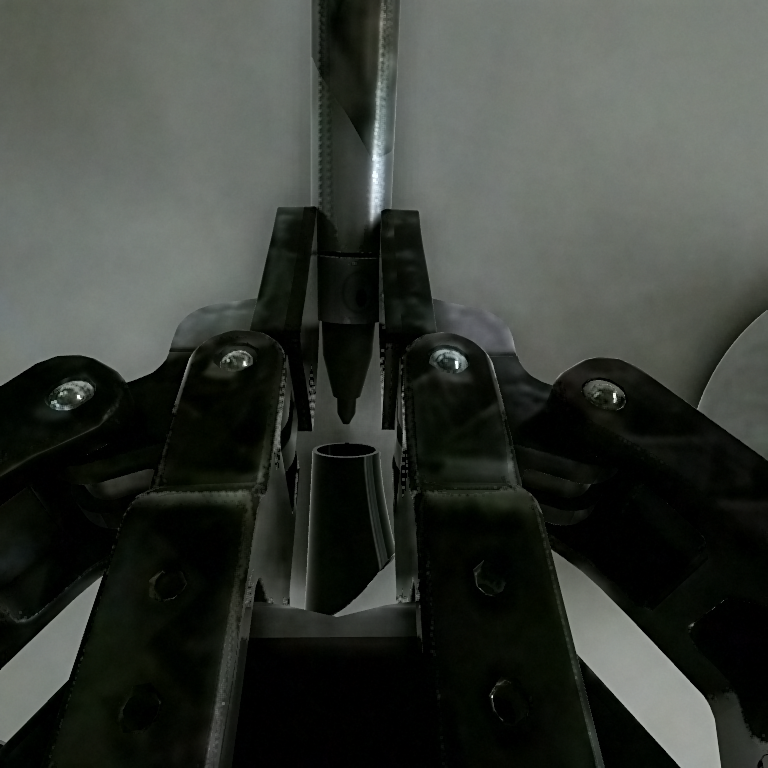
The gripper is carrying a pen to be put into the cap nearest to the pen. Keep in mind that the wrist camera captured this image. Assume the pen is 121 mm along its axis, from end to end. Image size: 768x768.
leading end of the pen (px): (346, 424)
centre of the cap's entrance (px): (346, 449)
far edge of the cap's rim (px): (346, 443)
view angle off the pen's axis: 67 deg
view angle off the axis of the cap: 77 deg
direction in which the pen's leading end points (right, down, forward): [-0.04, 0.95, 0.31]
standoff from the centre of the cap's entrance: 7.3 mm
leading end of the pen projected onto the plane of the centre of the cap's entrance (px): (345, 457)
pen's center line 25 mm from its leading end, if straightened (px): (346, 308)
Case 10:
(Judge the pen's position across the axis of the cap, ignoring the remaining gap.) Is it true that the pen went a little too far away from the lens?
No
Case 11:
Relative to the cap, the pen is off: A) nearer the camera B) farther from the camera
A
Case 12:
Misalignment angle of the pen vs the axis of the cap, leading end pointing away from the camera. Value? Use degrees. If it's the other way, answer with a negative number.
13
